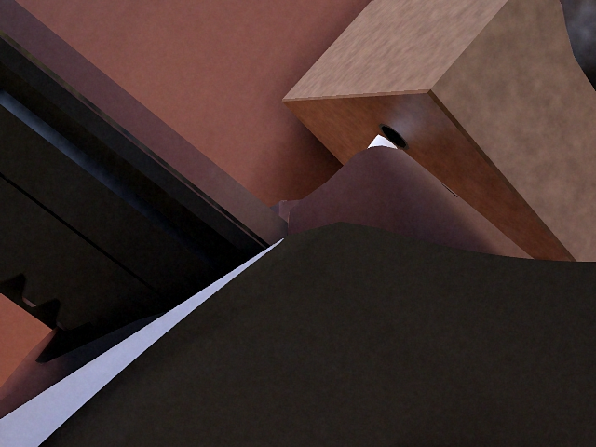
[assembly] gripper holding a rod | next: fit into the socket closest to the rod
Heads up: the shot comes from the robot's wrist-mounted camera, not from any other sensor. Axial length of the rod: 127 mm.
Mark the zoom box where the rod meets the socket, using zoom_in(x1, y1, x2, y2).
zoom_in(350, 100, 450, 200)
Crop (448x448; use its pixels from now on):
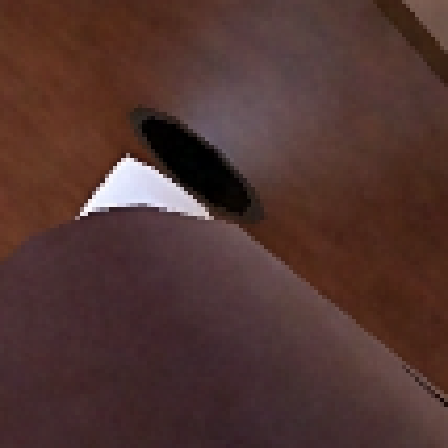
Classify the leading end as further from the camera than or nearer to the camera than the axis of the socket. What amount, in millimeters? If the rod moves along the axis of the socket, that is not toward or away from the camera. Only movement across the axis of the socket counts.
2.4 mm further
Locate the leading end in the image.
(169, 194)
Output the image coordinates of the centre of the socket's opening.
(196, 166)
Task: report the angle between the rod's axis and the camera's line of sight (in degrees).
79
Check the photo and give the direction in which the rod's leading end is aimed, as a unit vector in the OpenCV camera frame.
[0.61, -0.79, 0.02]
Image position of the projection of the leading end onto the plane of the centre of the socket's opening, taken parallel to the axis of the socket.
(184, 177)
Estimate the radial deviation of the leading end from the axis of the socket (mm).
2.4
